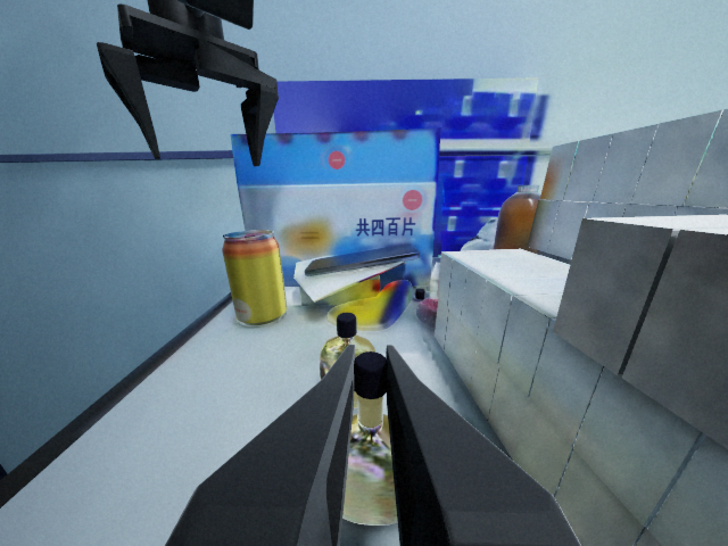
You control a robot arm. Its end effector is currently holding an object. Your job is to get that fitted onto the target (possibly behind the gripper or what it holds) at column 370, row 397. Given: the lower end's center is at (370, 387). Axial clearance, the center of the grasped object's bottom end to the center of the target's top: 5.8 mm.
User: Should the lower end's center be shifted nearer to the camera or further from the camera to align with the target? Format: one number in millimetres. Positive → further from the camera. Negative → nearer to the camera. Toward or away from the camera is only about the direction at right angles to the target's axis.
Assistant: 1
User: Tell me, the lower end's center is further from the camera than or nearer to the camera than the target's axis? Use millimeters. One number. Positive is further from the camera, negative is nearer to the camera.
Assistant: -1
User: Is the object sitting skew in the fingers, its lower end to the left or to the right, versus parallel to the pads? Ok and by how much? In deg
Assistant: 0°
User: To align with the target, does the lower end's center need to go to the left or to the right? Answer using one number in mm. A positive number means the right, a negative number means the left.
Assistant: 0
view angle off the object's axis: 51°
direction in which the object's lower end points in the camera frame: [0.00, 0.97, 0.24]
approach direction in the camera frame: [0.02, 0.95, 0.32]
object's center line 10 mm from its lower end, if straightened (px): (370, 369)
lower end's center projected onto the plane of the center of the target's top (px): (370, 398)
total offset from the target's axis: 1 mm
